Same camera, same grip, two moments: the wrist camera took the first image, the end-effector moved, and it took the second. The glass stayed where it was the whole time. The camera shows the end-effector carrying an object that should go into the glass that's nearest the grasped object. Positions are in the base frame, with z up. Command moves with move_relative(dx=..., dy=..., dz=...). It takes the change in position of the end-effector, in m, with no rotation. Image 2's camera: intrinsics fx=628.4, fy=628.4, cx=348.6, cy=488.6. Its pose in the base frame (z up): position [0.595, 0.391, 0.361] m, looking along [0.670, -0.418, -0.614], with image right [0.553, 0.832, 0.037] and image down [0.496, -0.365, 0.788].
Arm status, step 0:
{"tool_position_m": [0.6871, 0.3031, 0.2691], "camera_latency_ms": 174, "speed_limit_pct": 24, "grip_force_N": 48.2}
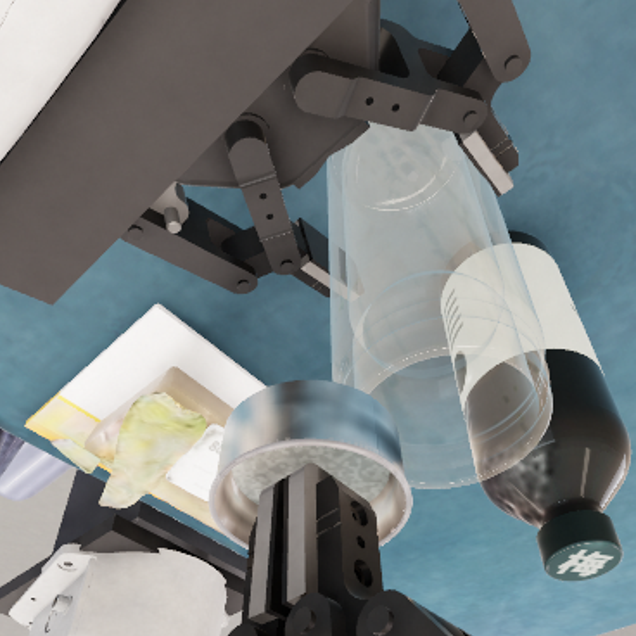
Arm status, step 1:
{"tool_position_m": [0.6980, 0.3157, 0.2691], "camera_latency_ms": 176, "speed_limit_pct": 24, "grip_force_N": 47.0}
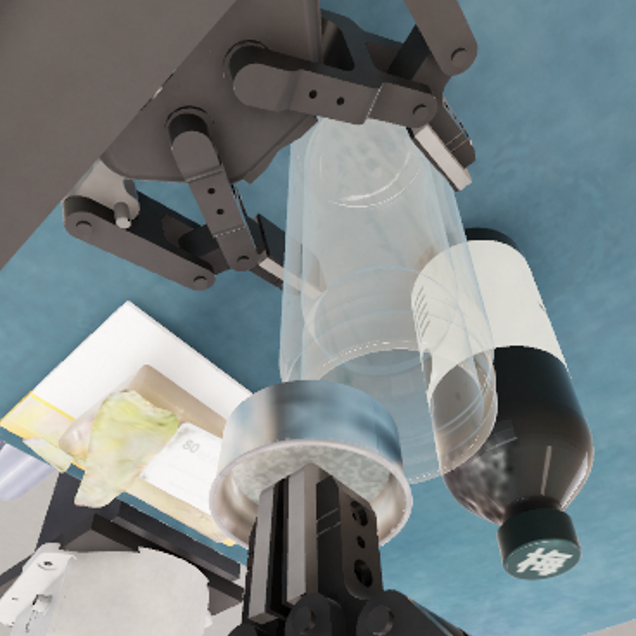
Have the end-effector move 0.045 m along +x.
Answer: move_relative(dx=0.0450, dy=0.0000, dz=0.0000)
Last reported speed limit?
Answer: 24%
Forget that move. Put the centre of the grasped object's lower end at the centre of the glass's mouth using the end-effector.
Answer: move_relative(dx=0.0179, dy=0.0159, dz=-0.0130)
